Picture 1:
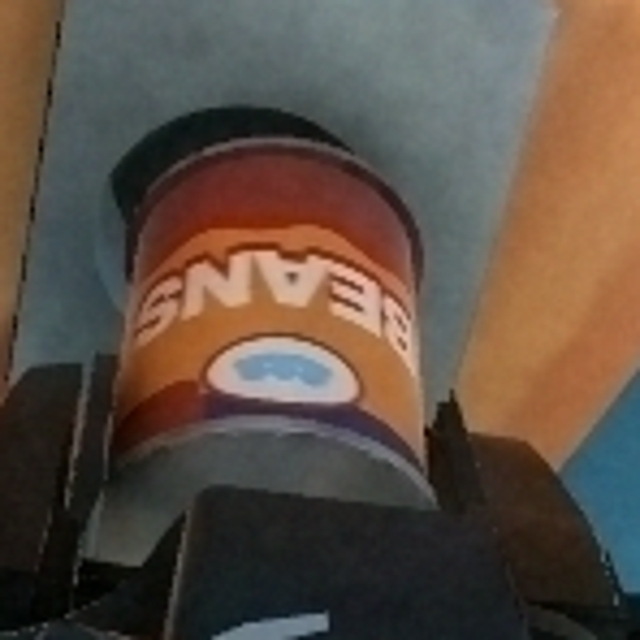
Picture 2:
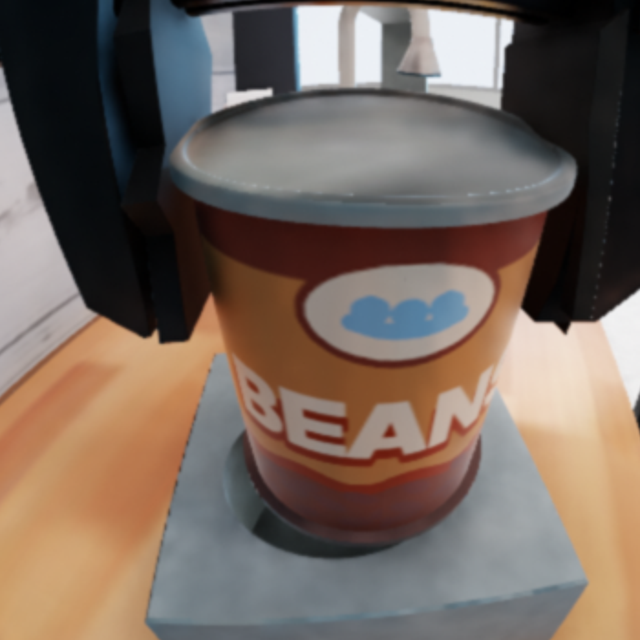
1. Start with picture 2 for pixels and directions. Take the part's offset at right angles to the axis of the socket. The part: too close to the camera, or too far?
Too far
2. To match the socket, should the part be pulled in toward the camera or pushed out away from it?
Pulled in
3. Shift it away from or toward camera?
Toward
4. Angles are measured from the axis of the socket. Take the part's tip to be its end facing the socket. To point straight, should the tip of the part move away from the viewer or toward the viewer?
toward
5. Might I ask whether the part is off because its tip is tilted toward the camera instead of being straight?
No
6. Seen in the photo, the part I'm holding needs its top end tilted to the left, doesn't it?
Yes
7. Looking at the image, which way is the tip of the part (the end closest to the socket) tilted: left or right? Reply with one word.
left
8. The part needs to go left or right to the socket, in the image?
Left
